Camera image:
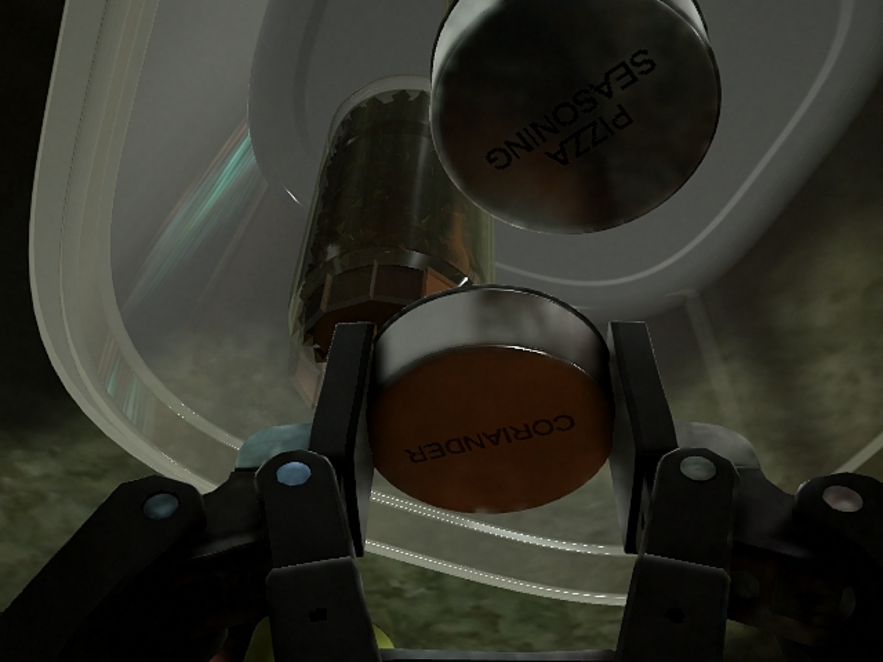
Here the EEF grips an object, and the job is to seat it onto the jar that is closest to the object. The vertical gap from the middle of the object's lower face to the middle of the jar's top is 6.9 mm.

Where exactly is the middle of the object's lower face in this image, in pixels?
[487, 377]

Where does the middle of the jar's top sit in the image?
[385, 371]

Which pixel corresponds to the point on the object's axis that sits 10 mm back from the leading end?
[487, 418]

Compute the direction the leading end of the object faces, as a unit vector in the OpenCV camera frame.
[0.02, -0.67, 0.74]

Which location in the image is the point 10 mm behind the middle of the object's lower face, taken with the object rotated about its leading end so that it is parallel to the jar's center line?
[487, 417]

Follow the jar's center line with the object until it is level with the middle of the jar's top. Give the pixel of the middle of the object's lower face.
[487, 351]

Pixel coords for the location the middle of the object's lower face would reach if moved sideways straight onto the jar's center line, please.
[382, 397]

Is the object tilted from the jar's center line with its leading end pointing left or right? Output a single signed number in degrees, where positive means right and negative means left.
-1

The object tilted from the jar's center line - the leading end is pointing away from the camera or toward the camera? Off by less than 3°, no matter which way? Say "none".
none

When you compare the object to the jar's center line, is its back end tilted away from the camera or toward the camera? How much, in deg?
Away, 1°

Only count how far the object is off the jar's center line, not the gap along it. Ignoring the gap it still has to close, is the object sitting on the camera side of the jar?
Yes

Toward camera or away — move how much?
7 mm away from the camera.
